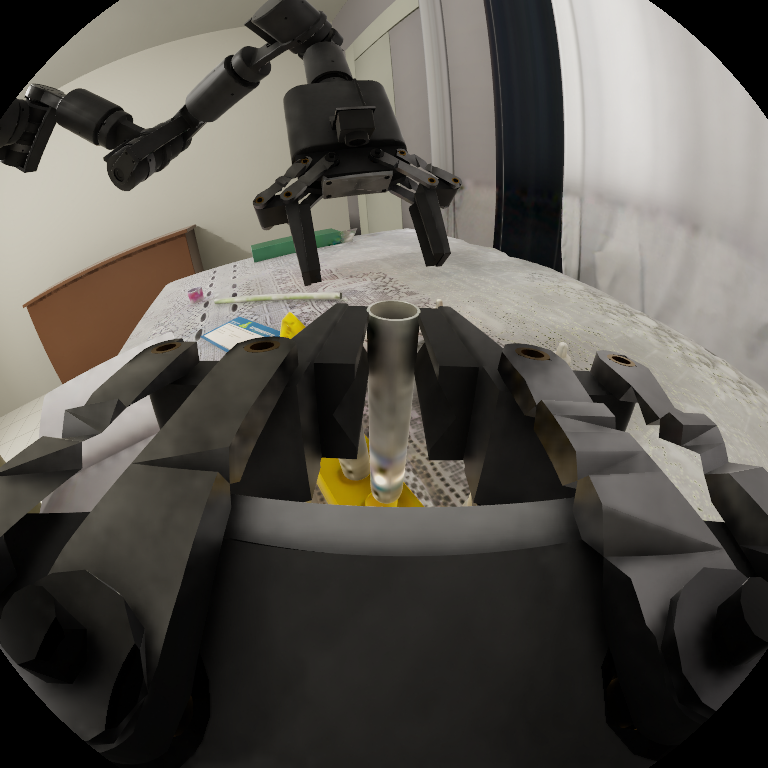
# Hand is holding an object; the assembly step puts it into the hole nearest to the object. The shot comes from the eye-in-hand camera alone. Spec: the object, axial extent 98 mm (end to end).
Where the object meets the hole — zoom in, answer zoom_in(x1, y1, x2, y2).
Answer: zoom_in(310, 410, 460, 560)
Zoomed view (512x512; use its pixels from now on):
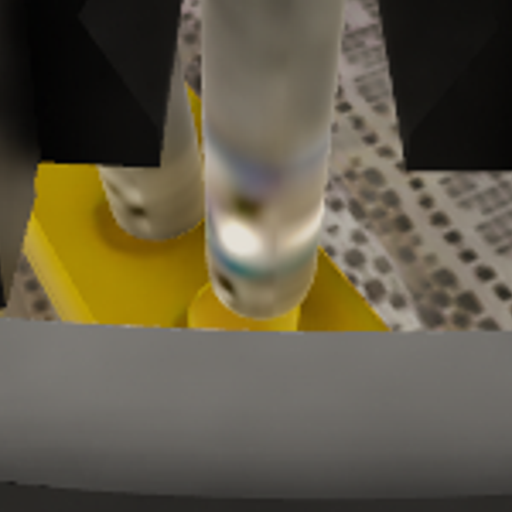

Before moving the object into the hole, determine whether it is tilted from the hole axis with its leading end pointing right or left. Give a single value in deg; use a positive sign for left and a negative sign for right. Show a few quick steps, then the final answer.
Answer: Leading end at (260, 288)
50 mm back along its center line: (270, 45)
If it were straight, that would be at (234, 47)
The difference has a component of 36.7 px right
At about 8.56 px/mm, that's 36.7 / 8.56 = 4.3 mm
Its upper end leans asin(4.3 / 50) = 5° that way, so its leading end points left
=> 5

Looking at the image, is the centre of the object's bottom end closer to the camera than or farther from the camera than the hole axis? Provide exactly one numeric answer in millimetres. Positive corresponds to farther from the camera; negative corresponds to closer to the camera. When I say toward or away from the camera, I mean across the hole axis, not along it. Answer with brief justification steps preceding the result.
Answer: Leading end at (260, 288), hole at (243, 316)
Gap along the axis ≈ 3.7 mm
Pushed straight in, it lands at (262, 302)
Its miss has a component of 11.6 px farther from the camera
Scale that way ≈ 5.42 px/mm
Offset = 11.6 / 5.42 = 2.1 mm
=> 2.1
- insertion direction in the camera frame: [0.07, 0.81, 0.59]
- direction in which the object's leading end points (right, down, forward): [-0.02, 0.81, 0.59]
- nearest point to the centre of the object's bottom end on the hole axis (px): (241, 302)
